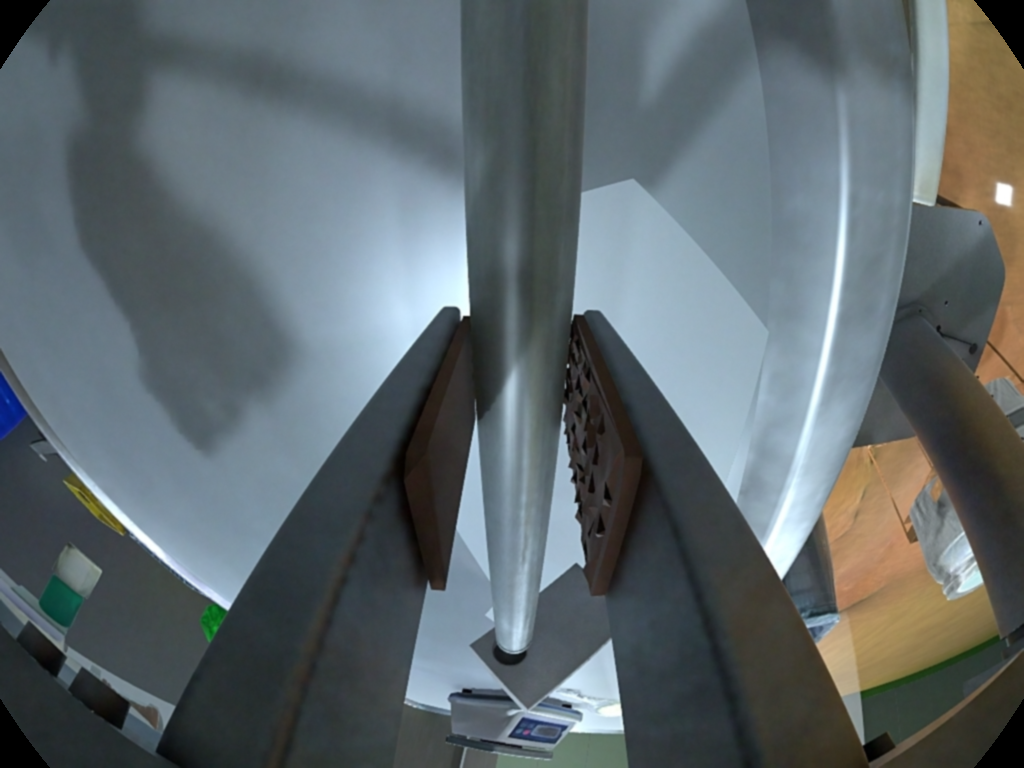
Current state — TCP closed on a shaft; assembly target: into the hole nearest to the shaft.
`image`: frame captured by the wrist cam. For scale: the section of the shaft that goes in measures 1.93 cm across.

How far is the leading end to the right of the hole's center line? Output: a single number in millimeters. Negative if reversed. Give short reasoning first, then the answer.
Leading end at [513, 637], hole at [509, 649]
Gap along the axis ≈ 34.5 mm
Pushed straight in, it lands at [513, 652]
Its miss has a component of 3.7 px to the right
Scale that way ≈ 1.64 px/mm
Offset = 3.7 / 1.64 = 2.3 mm
Answer: 2.3
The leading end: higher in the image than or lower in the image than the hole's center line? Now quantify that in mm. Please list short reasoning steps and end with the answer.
Leading end at [513, 637], hole at [509, 649]
Gap along the axis ≈ 34.5 mm
Pushed straight in, it lands at [513, 652]
Its miss has a component of 2.8 px toward the bottom of the picture
Scale that way ≈ 1.49 px/mm
Offset = 2.8 / 1.49 = 1.9 mm
Answer: Lower, 1.9 mm
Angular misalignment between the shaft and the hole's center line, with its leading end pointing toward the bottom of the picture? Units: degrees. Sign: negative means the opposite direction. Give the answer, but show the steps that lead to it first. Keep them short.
Leading end at [513, 637]
50 mm back along its center line: [514, 606]
If it were straight, that would be at [515, 608]
The difference has a component of 2.7 px toward the top of the picture
At about 2.06 px/mm, that's 2.7 / 2.06 = 1.3 mm
Its tail end leans asin(1.3 / 50) = 1° that way, so its leading end points toward the bottom of the picture
Answer: 1
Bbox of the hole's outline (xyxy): [492, 633, 527, 665]
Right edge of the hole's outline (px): [527, 649]
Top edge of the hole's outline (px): [509, 633]
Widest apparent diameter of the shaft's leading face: 36 px
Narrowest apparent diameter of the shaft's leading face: 32 px
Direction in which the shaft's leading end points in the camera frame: [0.00, 0.79, 0.61]
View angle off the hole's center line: 14°
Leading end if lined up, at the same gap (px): [509, 634]
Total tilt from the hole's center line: 2°
